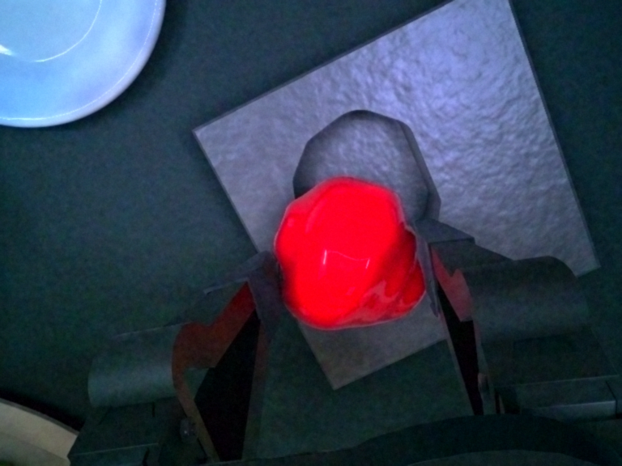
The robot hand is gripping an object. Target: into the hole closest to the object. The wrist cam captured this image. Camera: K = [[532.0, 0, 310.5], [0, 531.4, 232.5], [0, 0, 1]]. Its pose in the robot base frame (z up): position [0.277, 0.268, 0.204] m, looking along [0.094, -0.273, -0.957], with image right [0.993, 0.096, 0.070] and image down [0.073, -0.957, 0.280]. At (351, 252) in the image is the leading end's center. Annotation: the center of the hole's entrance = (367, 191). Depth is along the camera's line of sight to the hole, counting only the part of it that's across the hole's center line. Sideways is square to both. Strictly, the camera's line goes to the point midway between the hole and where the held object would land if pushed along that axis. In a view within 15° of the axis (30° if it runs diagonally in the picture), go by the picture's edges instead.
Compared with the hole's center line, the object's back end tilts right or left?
Left
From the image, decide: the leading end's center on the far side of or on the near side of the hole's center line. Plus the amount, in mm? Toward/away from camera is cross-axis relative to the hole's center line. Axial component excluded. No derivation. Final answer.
Far side, 11.6 mm
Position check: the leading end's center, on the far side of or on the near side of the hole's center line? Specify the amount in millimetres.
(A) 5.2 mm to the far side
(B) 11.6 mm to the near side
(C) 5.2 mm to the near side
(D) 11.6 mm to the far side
D
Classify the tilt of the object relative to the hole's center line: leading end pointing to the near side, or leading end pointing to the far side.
Near side
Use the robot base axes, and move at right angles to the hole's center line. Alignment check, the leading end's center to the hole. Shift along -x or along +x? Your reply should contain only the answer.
+x
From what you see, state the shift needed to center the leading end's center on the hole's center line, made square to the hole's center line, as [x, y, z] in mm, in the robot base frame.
[5.4, 18.5, 0.0]
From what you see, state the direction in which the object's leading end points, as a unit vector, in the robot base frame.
[0.12, 0.20, -0.97]
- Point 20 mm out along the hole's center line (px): (377, 204)
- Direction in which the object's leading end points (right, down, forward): [0.07, -0.46, 0.89]
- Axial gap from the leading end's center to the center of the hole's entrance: 14.0 mm
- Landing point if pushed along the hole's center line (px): (346, 240)
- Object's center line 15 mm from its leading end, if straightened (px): (358, 268)
